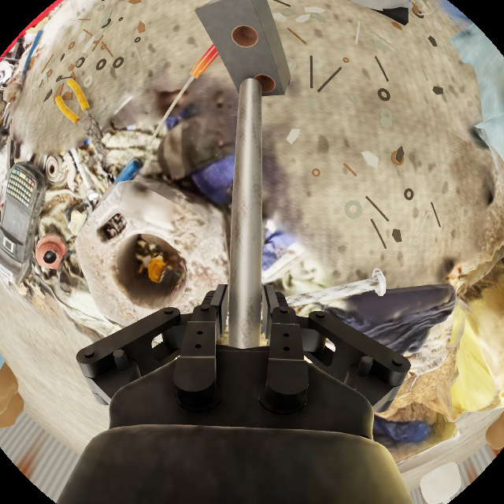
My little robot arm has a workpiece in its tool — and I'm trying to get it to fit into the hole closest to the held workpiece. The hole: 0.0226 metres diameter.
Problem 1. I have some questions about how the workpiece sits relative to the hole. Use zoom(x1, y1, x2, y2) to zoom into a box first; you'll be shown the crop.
zoom(190, 50, 290, 150)
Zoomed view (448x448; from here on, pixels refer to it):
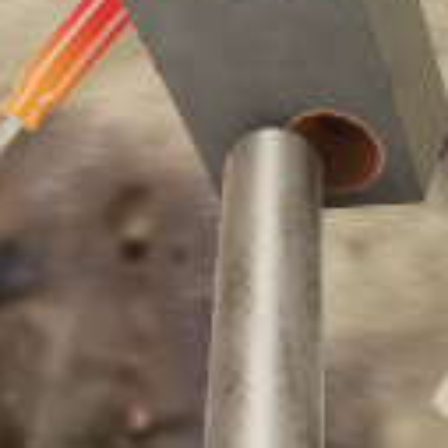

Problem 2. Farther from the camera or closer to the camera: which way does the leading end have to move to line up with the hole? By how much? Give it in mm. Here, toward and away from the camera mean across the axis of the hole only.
4.9 mm closer

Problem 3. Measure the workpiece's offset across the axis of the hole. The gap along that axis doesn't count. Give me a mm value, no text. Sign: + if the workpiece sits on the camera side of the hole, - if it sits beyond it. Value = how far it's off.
-4.9

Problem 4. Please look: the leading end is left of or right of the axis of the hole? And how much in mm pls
11.1 mm left

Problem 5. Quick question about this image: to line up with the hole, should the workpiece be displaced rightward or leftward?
It should be displaced rightward.

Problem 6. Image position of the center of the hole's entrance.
(331, 152)

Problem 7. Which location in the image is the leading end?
(273, 160)

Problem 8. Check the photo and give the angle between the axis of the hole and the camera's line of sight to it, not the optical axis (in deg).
36

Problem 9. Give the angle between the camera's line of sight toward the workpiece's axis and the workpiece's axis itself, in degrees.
37

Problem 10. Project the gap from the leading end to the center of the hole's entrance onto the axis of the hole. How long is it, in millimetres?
5.7 mm

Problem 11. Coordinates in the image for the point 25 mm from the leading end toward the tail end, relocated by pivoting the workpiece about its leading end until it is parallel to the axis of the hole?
(243, 220)

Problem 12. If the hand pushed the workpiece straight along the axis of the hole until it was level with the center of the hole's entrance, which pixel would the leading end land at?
(280, 148)
